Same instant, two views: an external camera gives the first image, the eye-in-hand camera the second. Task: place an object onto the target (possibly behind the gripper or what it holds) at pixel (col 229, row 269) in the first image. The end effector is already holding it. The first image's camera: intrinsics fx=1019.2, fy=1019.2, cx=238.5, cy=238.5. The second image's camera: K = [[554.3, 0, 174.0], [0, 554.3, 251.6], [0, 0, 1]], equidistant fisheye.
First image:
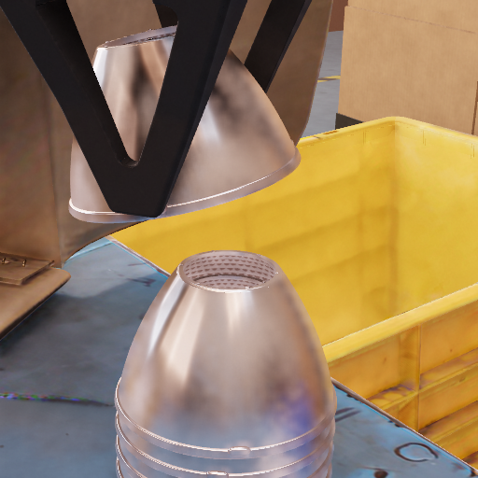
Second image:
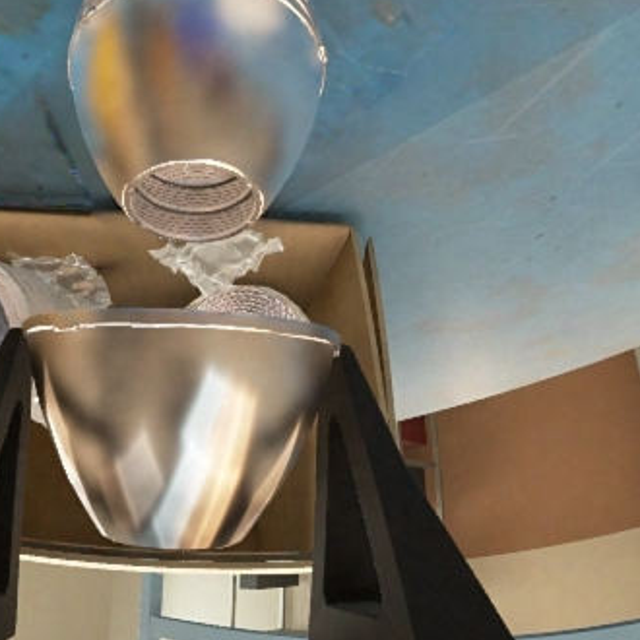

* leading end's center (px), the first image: (185, 182)
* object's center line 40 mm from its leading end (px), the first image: (154, 51)
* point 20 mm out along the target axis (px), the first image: (231, 207)
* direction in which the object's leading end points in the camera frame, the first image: [0.21, 0.93, 0.29]
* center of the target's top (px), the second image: (192, 206)
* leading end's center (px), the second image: (181, 337)
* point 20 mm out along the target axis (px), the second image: (190, 285)
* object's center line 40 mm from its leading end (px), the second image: (172, 512)
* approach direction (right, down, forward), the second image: [0.04, -0.86, 0.51]
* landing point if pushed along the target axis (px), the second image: (184, 241)
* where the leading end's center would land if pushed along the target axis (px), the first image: (184, 261)
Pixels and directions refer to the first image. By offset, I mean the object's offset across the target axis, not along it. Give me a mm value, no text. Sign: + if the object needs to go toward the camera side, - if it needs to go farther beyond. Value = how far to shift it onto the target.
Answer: 5.6
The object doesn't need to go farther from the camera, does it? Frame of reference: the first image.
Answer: No, it doesn't.
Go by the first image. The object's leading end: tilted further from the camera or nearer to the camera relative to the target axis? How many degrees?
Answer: nearer, 4°
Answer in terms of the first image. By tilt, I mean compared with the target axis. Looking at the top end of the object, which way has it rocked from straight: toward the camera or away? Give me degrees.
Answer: Away from the camera, 4°
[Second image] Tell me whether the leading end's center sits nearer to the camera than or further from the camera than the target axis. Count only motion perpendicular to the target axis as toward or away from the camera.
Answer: further
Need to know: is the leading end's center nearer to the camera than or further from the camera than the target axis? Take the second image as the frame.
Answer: further
